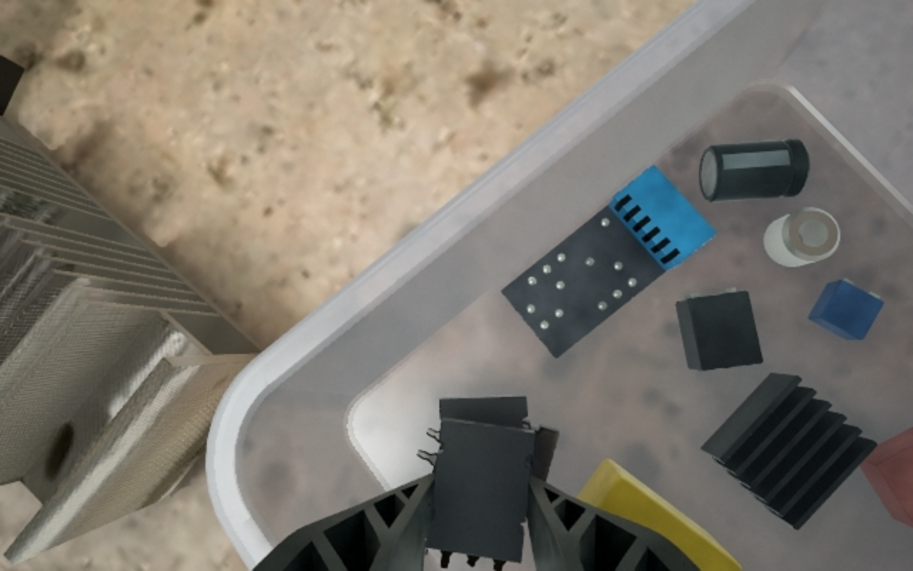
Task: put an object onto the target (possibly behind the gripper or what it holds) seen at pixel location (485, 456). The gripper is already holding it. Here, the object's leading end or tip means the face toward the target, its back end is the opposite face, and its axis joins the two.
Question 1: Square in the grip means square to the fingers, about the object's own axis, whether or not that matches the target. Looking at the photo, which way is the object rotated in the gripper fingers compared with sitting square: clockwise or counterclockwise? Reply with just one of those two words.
clockwise
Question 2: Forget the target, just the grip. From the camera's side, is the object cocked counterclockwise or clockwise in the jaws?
clockwise
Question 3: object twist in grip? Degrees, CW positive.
+7.1°
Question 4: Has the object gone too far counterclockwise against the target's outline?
No
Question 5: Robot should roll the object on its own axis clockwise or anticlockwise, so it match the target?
anticlockwise
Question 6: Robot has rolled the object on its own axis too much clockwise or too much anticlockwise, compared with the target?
clockwise
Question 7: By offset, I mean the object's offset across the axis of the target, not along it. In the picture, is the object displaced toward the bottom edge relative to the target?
Yes
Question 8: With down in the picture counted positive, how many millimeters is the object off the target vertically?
5.1 mm
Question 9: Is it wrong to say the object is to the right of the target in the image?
Yes
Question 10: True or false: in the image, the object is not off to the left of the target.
False
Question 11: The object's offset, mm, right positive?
-0.8 mm
